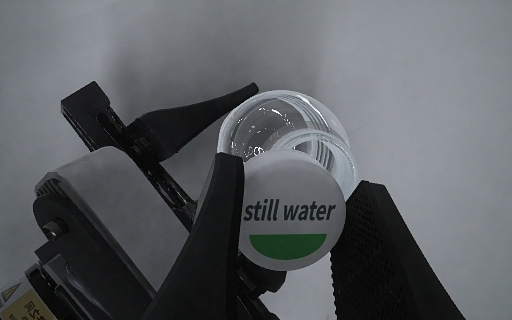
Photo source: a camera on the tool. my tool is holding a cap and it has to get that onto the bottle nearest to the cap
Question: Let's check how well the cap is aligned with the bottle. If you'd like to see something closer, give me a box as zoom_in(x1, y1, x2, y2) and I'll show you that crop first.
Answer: zoom_in(130, 50, 400, 320)
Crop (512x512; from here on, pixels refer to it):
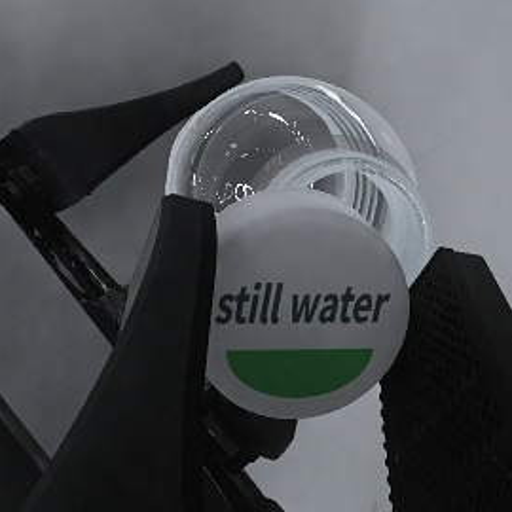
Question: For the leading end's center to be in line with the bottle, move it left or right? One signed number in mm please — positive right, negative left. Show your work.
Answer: Leading end at [285, 289], bottle at [352, 242]
Gap along the axis ≈ 3.7 mm
Pushed straight on, it lands at [282, 284]
Its miss has a component of 69.6 px left
Scale that way ≈ 6.47 px/mm
Offset = 69.6 / 6.47 = 10.8 mm
Answer: 10.8
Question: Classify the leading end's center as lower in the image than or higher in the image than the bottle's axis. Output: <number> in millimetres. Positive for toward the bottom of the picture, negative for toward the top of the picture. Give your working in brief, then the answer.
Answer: Leading end at [285, 289], bottle at [352, 242]
Gap along the axis ≈ 3.7 mm
Pushed straight on, it lands at [282, 284]
Its miss has a component of 41.8 px toward the bottom of the picture
Scale that way ≈ 6.46 px/mm
Offset = 41.8 / 6.46 = 6.5 mm
Answer: 6.5
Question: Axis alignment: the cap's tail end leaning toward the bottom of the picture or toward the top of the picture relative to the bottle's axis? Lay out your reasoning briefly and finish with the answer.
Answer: Leading end at [285, 289]
10 mm back along its center line: [299, 314]
If it were straight, that would be at [294, 303]
The difference has a component of 11.0 px toward the bottom of the picture
At about 7.17 px/mm, that's 11.0 / 7.17 = 1.5 mm
Its tail end leans asin(1.5 / 10) = 9° that way, so its leading end points toward the top of the picture
Answer: down
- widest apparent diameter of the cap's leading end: 211 px
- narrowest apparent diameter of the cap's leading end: 194 px
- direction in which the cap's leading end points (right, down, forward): [-0.15, -0.25, 0.96]
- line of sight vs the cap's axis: 23 deg
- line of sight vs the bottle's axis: 14 deg
